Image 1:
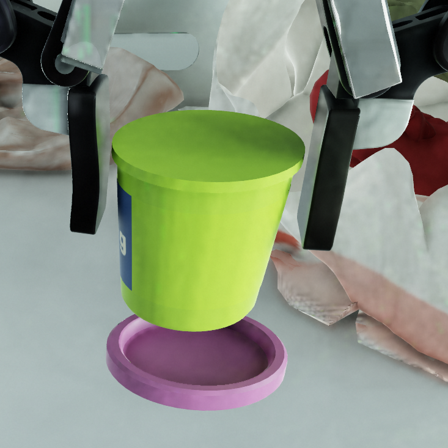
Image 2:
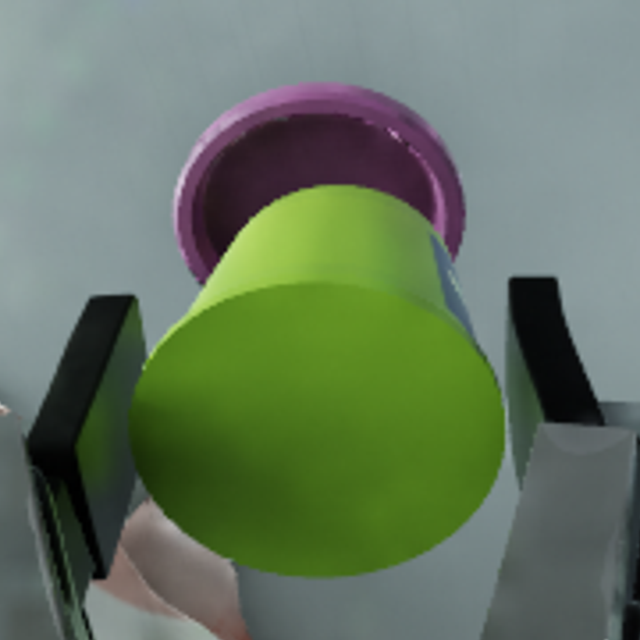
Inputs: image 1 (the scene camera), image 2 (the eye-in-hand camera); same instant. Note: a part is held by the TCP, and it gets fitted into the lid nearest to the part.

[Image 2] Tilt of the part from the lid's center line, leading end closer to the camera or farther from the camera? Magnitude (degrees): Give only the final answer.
Farther, 6°

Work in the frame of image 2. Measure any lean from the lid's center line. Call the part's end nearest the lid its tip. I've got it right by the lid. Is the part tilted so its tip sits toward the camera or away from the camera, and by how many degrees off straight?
Tip away from the camera, 6°

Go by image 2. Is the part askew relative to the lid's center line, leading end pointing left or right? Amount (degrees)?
Right, 1°

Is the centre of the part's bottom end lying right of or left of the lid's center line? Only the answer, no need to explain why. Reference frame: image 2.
Right

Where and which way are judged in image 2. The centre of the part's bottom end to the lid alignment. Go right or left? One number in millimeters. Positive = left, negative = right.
3.9

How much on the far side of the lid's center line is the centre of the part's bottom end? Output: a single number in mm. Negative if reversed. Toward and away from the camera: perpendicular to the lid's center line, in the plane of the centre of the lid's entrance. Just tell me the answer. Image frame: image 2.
4.2

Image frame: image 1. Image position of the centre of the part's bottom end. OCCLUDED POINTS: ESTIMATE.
(187, 295)

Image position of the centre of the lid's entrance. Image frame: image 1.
(195, 344)

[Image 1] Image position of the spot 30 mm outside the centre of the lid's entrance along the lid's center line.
(204, 248)

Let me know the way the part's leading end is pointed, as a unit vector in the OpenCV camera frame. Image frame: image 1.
[0.03, 0.82, 0.57]

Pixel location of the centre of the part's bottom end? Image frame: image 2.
(338, 284)

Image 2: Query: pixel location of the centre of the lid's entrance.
(318, 223)

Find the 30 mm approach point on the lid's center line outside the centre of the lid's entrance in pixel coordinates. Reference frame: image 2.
(311, 318)

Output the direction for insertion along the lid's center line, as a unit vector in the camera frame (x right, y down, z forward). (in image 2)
[-0.01, -0.41, 0.91]

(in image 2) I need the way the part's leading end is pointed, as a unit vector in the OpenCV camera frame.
[0.00, -0.31, 0.95]

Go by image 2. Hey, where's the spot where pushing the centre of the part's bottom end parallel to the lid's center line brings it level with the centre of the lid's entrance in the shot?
(340, 245)

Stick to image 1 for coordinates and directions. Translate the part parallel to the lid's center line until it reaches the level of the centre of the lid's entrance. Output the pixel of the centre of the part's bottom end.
(184, 334)
